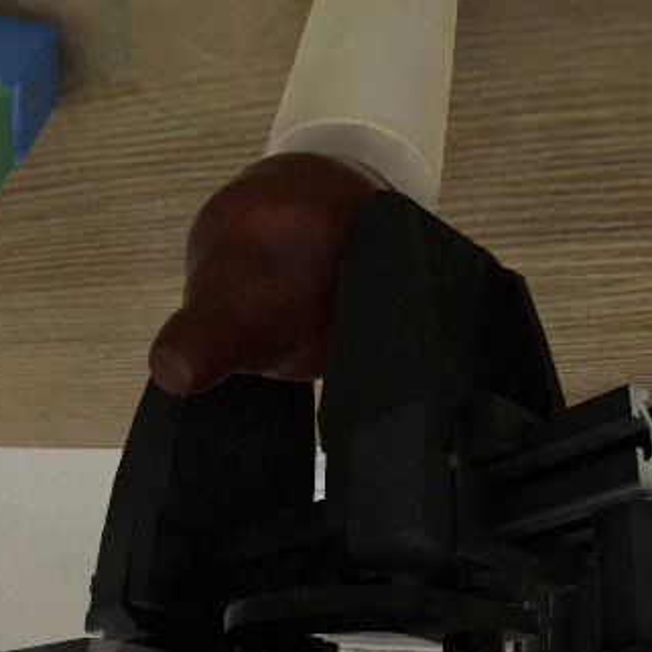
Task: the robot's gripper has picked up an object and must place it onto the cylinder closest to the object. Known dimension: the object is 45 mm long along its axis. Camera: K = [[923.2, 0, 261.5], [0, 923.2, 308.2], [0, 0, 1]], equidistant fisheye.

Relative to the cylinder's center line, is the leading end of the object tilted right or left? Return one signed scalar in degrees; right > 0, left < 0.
+22

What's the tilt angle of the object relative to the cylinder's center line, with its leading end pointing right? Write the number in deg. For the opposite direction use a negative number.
+22

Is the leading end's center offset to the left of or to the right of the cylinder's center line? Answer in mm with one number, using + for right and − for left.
+0.4

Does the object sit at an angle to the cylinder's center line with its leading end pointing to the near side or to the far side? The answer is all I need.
far side
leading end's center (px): [342, 231]
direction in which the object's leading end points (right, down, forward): [0.53, -0.44, 0.73]
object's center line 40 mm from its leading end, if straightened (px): [294, 449]
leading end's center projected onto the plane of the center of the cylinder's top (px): [349, 195]
